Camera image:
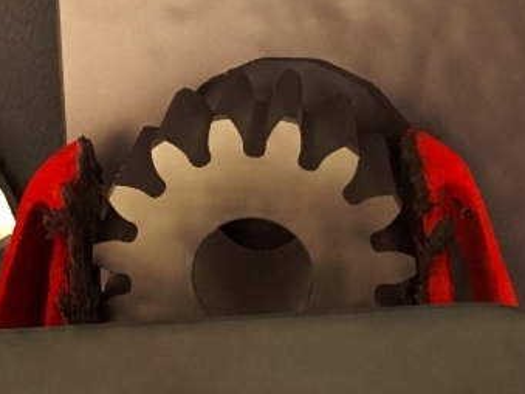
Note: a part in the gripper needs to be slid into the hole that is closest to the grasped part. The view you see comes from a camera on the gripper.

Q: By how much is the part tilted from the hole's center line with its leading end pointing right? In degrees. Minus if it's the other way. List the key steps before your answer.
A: Leading end at [261, 201]
20 mm back along its center line: [254, 258]
If it were straight, that would be at [268, 216]
The difference has a component of 13.3 px left
At about 7.53 px/mm, that's 13.3 / 7.53 = 1.8 mm
Its tail end leans asin(1.8 / 20) = 5° that way, so its leading end points right
Answer: 5
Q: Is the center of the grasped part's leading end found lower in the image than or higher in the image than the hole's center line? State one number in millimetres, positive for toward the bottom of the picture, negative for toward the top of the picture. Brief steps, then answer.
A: Leading end at [261, 201], hole at [288, 201]
Gap along the axis ≈ 8.1 mm
Pushed straight in, it lands at [258, 196]
Its miss has a component of 5.1 px toward the top of the picture
Scale that way ≈ 6.42 px/mm
Offset = 5.1 / 6.42 = 0.8 mm
Answer: -0.8
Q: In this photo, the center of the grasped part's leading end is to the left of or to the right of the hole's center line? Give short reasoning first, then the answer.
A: Leading end at [261, 201], hole at [288, 201]
Gap along the axis ≈ 8.1 mm
Pushed straight in, it lands at [258, 196]
Its miss has a component of 29.9 px left
Scale that way ≈ 6.25 px/mm
Offset = 29.9 / 6.25 = 4.8 mm
Answer: Left
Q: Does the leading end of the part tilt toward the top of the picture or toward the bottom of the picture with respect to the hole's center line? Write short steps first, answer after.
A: Leading end at [261, 201]
20 mm back along its center line: [254, 258]
If it were straight, that would be at [268, 216]
The difference has a component of 41.8 px toward the bottom of the picture
At about 7.78 px/mm, that's 41.8 / 7.78 = 5.4 mm
Its tail end leans asin(5.4 / 20) = 16° that way, so its leading end points toward the top of the picture
Answer: Up
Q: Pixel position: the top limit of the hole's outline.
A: [287, 55]
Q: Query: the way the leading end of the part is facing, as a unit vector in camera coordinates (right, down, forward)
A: [0.06, -0.13, 0.99]
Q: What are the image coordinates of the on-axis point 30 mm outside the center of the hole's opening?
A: [305, 224]
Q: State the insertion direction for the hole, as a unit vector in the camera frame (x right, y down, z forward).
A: [-0.03, 0.15, 0.99]
